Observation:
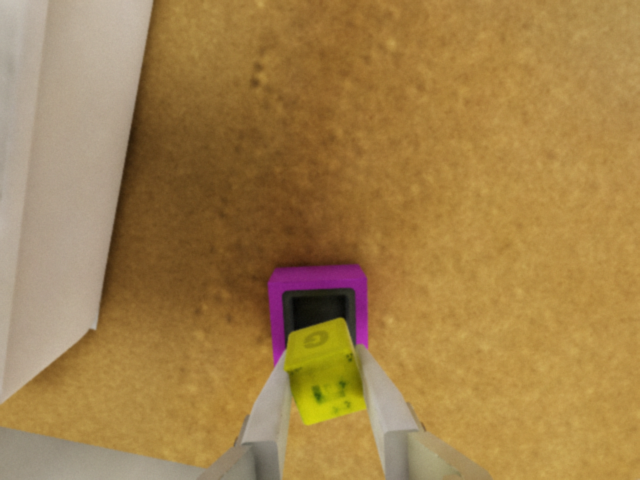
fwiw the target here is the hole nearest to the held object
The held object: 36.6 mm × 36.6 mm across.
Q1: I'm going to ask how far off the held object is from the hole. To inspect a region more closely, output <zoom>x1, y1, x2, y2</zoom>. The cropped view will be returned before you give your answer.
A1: <zoom>250, 260, 430, 440</zoom>
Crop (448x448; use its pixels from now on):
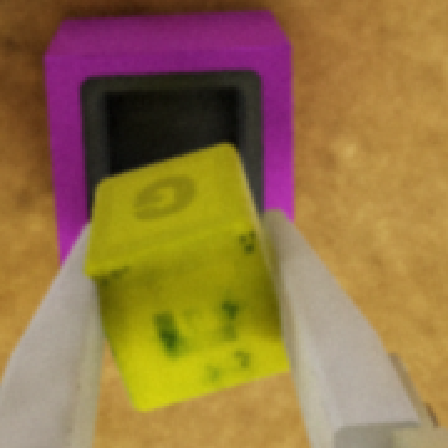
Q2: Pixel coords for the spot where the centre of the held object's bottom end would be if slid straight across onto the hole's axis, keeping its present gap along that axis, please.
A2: [175, 194]
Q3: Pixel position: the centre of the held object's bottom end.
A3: [184, 219]
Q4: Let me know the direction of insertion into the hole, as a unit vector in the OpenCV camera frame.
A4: [-0.02, -0.17, 0.99]
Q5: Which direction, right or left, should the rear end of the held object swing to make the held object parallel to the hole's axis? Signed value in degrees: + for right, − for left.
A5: -0.1
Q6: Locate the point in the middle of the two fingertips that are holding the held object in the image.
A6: [186, 249]
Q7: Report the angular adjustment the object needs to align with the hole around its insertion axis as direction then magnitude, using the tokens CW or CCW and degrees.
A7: CW 15.0
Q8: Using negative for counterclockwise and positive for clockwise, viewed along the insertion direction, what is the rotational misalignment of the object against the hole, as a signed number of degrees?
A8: -15.0°
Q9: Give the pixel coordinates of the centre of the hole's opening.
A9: [174, 158]
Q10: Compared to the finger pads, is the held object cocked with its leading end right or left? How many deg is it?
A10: Right, 0.1°
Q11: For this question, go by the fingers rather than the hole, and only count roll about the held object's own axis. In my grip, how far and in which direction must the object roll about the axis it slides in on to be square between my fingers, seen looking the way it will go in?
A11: 13.5° clockwise
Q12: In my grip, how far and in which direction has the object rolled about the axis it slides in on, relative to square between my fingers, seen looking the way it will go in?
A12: 13.5° counterclockwise
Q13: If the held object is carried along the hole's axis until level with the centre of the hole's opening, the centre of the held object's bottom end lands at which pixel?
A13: [182, 180]
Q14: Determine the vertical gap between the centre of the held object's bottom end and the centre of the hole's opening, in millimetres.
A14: 19.4 mm
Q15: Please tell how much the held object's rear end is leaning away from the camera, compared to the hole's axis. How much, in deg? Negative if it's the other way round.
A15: 1.7
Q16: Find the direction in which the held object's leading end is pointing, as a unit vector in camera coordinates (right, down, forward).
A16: [-0.03, -0.20, 0.98]
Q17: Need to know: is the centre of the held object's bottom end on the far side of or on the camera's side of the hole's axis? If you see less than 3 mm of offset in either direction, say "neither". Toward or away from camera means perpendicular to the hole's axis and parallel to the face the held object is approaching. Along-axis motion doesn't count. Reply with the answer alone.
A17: Far side
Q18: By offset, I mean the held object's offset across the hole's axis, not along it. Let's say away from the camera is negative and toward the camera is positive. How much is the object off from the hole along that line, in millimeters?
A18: -7.1 mm
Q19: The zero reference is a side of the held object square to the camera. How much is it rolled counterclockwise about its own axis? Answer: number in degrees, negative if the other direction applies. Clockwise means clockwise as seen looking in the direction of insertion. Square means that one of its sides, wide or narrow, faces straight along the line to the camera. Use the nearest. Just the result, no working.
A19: 13.6
